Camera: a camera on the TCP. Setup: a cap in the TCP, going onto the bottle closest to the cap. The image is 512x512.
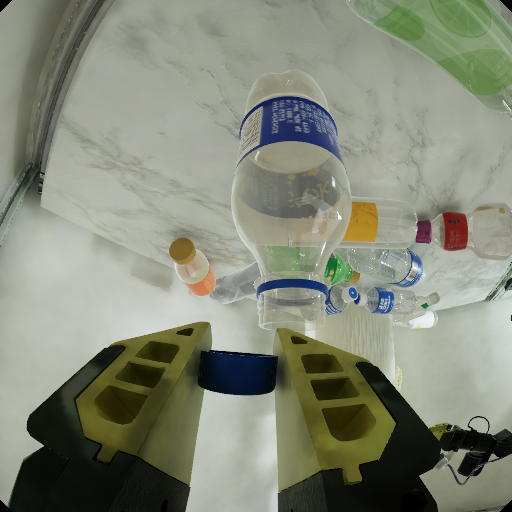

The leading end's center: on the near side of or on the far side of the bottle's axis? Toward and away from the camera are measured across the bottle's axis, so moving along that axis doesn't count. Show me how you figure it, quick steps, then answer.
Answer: Leading end at (237, 353), bottle at (291, 327)
Gap along the axis ≈ 11.1 mm
Pushed straight on, it lands at (240, 322)
Its miss has a component of 1.8 px to the near side
Scale that way ≈ 0.42 px/mm
Offset = 1.8 / 0.42 = 4.3 mm
Final answer: near side
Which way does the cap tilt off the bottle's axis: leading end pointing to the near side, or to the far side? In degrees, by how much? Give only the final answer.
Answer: near side, 4°
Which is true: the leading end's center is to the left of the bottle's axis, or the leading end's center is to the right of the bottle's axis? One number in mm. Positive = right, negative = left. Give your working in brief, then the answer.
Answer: Leading end at (237, 353), bottle at (291, 327)
Gap along the axis ≈ 11.1 mm
Pushed straight on, it lands at (240, 322)
Its miss has a component of 51.7 px left
Scale that way ≈ 2.74 px/mm
Offset = 51.7 / 2.74 = 18.9 mm
Final answer: -18.9
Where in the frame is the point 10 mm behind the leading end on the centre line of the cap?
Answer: (235, 380)
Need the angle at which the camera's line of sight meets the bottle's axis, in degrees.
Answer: 81°
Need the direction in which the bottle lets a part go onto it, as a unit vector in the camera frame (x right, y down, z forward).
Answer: [0.07, -0.90, 0.42]
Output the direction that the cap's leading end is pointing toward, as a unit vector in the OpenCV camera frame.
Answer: [0.07, -0.93, 0.36]
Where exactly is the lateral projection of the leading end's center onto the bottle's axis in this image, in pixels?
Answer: (290, 356)
